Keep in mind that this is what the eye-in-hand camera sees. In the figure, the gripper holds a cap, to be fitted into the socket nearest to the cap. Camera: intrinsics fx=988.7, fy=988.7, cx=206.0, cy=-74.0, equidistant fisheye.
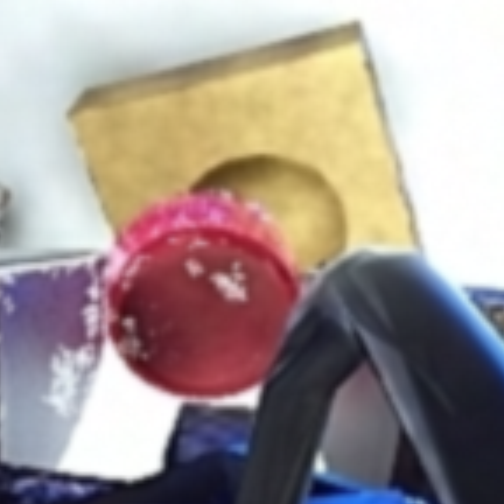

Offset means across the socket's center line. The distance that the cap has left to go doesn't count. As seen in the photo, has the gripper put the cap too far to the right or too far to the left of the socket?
It has put it too far to the left.
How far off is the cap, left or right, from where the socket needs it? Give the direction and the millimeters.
9.4 mm left
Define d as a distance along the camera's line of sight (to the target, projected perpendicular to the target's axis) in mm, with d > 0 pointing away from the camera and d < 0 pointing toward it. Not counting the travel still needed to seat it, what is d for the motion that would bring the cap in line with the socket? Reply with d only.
6.9
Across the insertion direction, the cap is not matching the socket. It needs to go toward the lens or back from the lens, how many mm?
Back from the lens, 6.9 mm.
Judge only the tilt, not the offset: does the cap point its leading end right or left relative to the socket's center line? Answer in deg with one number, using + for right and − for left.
-6
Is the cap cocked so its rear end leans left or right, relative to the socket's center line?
Right
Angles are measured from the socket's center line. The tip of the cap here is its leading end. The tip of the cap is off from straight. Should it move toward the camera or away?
toward
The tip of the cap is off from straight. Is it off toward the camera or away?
away
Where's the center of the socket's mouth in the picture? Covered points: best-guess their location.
(263, 231)
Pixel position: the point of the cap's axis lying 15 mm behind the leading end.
(200, 307)
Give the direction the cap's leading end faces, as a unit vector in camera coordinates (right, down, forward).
[0.00, -0.04, 1.00]
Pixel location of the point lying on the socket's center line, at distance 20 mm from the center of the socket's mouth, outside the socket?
(252, 282)
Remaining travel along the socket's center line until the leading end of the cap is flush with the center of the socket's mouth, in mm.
31.6 mm
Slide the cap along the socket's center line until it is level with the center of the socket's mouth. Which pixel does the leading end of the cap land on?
(225, 191)
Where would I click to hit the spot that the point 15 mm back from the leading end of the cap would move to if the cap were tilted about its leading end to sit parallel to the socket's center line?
(186, 319)
